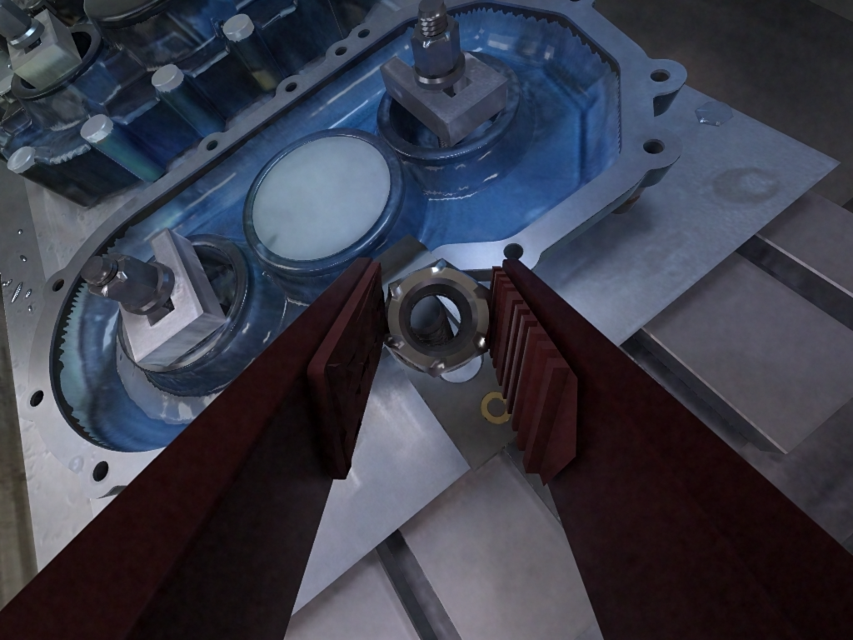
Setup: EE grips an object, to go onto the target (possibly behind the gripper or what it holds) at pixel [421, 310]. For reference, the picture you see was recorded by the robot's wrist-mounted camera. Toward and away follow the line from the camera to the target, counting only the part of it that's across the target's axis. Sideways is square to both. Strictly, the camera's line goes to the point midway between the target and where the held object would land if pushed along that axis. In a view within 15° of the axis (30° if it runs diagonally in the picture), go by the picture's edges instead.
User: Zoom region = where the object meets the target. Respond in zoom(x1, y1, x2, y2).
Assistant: zoom(330, 250, 520, 440)
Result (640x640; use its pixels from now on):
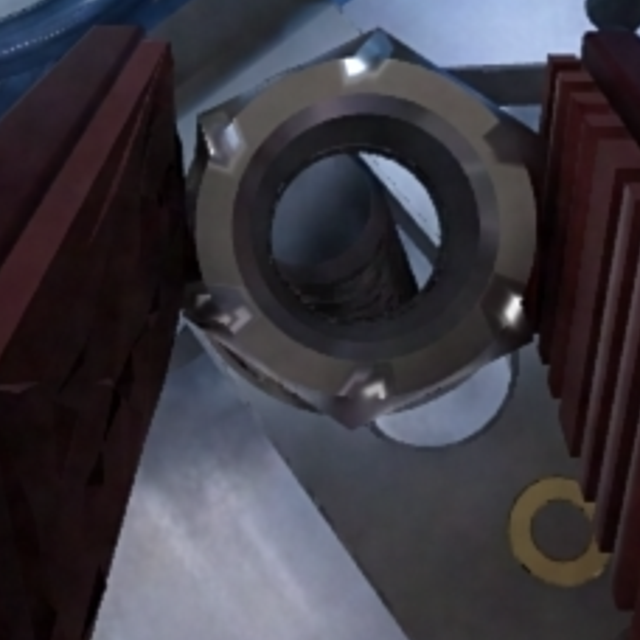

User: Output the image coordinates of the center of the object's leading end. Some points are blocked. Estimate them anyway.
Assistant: [355, 236]

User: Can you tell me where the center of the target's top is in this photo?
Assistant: [308, 204]

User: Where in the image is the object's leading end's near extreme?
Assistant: [441, 392]

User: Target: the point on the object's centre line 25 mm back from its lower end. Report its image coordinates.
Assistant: [365, 226]

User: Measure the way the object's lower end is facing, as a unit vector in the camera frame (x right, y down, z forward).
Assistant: [0.00, 0.03, 1.00]

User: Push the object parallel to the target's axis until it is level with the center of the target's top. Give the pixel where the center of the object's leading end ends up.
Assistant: [364, 254]

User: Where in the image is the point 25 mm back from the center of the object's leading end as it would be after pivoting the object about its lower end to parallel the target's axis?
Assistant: [298, 124]

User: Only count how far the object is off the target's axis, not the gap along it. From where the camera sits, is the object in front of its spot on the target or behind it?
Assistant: in front

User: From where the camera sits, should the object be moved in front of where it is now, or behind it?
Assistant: behind

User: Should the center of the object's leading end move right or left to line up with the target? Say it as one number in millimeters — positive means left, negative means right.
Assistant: +2.4

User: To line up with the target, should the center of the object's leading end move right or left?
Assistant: left

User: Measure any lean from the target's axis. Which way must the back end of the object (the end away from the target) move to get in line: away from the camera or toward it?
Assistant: Away from the camera
